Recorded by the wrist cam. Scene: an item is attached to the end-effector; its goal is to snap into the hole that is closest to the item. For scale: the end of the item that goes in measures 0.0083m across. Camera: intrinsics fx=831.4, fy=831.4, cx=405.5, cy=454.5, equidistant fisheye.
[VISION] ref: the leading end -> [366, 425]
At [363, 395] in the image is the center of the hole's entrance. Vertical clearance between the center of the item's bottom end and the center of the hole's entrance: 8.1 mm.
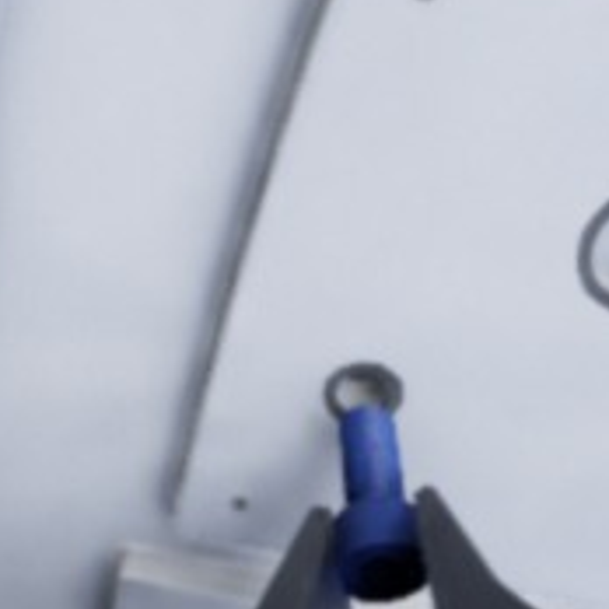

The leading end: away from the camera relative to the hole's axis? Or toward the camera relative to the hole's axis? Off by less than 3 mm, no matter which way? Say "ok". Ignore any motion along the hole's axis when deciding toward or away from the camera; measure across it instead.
ok

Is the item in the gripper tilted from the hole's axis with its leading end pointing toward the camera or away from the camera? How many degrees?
4° toward

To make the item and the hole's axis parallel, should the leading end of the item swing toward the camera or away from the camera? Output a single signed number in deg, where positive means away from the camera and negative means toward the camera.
4
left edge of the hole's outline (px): [335, 398]
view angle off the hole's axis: 37°
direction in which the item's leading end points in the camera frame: [-0.11, -0.70, 0.71]
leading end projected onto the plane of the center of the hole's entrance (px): [363, 393]
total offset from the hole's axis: 0.4 mm
